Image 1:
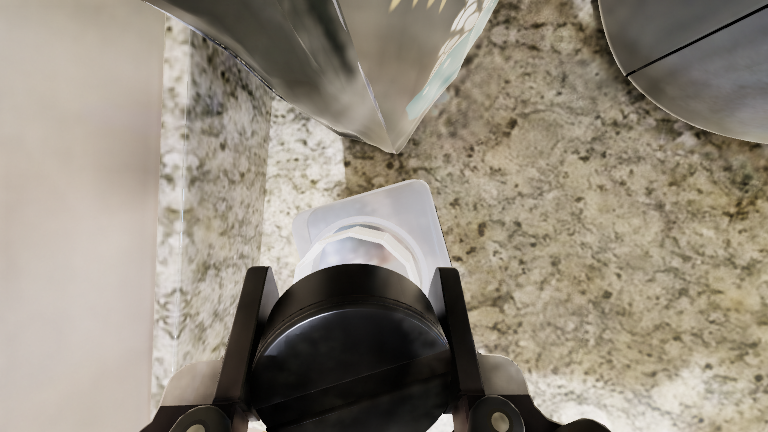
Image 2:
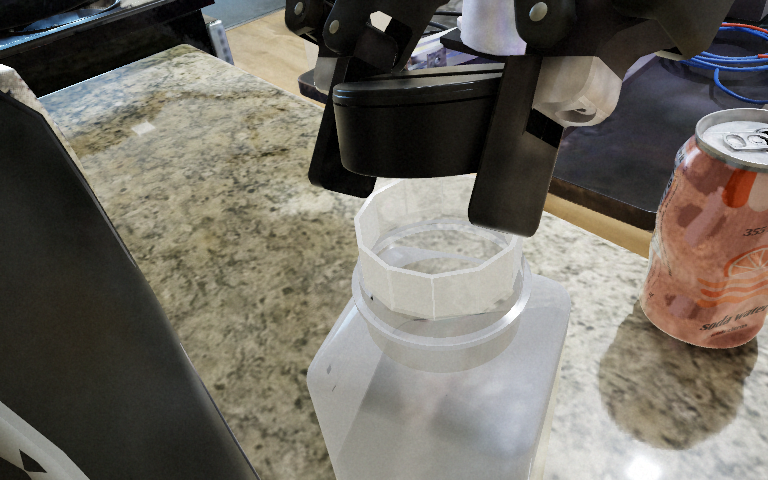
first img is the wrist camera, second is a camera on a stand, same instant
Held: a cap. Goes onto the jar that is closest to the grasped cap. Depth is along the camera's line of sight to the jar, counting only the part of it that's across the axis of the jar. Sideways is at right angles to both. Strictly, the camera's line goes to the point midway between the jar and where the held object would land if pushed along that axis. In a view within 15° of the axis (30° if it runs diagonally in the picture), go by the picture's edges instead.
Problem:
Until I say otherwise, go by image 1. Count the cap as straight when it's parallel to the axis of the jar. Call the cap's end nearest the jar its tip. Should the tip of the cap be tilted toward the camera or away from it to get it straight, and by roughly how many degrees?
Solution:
Away from the camera, 7°
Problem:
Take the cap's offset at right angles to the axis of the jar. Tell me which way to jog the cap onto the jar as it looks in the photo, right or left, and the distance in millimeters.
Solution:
Left, 6 millimeters
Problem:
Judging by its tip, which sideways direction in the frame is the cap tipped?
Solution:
Left
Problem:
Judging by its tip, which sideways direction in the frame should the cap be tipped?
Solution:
Right
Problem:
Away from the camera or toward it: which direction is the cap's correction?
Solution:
Toward the camera.
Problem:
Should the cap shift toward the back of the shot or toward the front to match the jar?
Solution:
Toward the front
